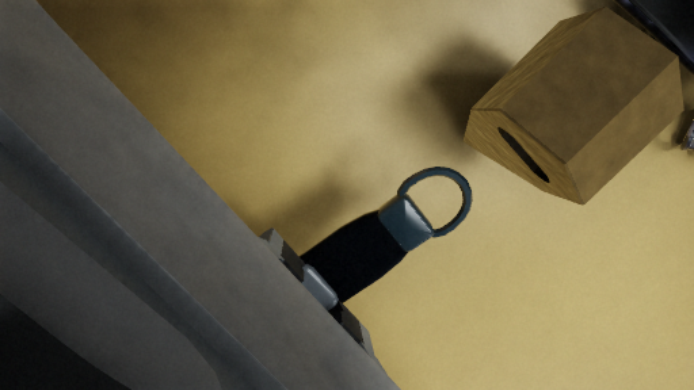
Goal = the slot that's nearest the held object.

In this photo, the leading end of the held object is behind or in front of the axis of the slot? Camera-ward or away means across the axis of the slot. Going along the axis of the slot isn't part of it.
in front

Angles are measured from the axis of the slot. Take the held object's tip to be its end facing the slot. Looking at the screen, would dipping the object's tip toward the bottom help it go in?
No

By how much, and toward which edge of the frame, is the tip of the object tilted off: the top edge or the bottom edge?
10° toward the bottom edge

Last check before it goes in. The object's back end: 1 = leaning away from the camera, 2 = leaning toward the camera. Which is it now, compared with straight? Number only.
1

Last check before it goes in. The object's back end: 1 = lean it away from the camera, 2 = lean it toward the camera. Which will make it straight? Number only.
2
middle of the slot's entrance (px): x=523, y=155
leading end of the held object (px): x=466, y=179
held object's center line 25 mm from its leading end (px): x=395, y=229
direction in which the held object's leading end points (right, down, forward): [0.79, -0.57, -0.23]
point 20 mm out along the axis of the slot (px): x=472, y=204
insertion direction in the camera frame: [0.71, -0.70, -0.06]
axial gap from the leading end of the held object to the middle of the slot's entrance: 16.5 mm
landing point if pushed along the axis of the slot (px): x=509, y=138
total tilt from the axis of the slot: 13°
